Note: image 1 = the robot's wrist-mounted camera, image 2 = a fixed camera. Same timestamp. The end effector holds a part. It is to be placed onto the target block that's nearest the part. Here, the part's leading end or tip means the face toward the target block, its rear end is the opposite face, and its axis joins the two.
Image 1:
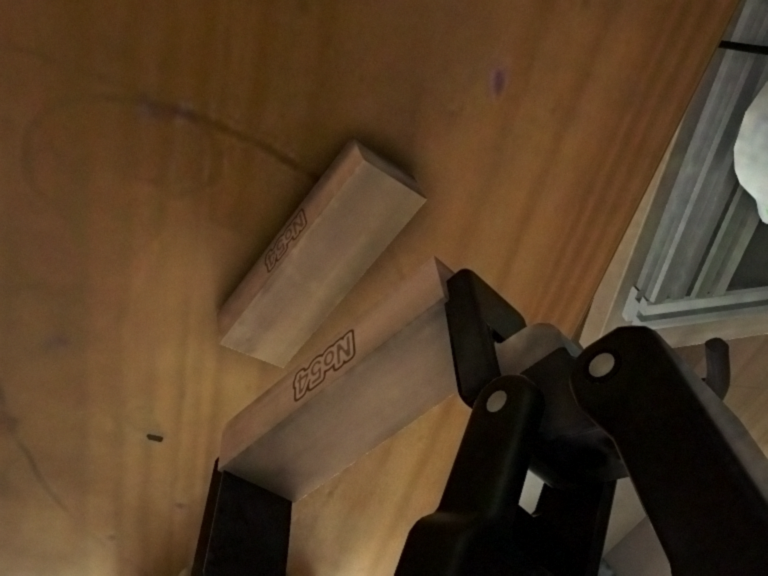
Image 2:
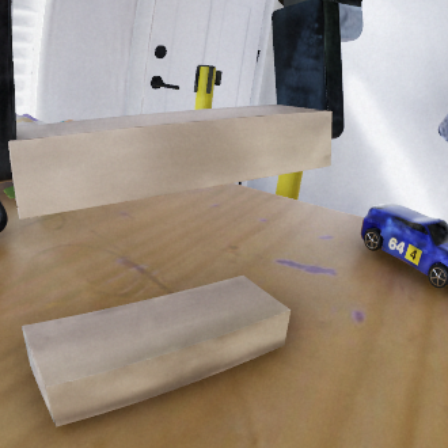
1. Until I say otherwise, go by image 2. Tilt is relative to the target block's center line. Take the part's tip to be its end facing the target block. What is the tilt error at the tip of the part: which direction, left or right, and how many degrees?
Right, 8°

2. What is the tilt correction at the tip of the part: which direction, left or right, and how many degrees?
Left, 8°

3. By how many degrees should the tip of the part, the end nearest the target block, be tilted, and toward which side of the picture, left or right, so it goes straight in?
8° to the left

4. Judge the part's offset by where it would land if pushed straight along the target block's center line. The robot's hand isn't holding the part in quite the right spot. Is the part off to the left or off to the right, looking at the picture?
It's off to the right.

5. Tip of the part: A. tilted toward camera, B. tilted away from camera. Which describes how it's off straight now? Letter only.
A
